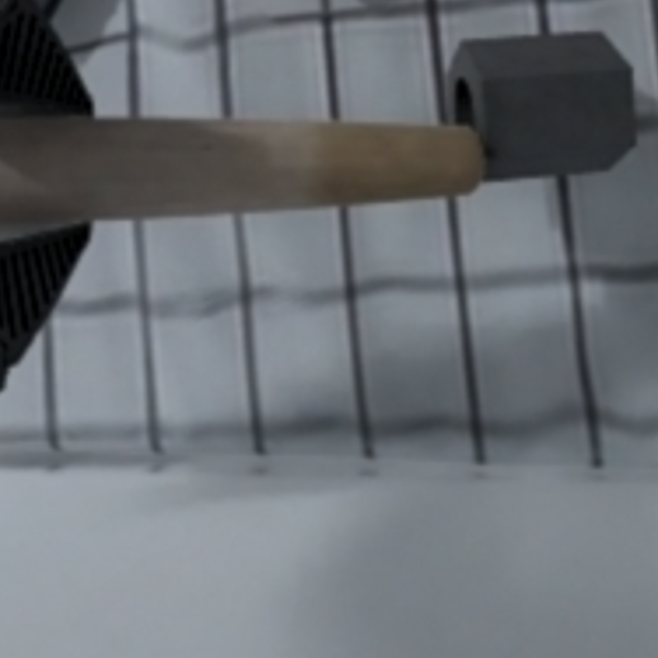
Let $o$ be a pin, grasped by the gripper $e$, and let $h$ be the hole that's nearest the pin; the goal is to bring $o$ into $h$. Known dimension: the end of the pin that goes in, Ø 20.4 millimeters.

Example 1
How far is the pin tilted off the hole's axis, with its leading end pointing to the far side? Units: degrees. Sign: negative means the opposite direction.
1

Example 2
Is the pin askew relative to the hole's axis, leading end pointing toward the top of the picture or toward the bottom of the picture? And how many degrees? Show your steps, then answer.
Leading end at (478, 160)
50 mm back along its center line: (292, 164)
If it were straight, that would be at (292, 177)
The difference has a component of 13.4 px toward the top of the picture
At about 3.89 px/mm, that's 13.4 / 3.89 = 3.4 mm
Its back end leans asin(3.4 / 50) = 4° that way, so its leading end points toward the bottom of the picture
So: down, 4°
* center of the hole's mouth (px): (463, 112)
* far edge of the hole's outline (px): (454, 114)
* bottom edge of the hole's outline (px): (467, 149)
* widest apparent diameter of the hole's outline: 73 px
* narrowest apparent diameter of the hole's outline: 20 px
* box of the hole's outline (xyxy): [453, 76, 474, 149]
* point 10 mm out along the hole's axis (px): (429, 115)
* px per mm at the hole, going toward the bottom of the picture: 3.5
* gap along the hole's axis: 1.3 mm
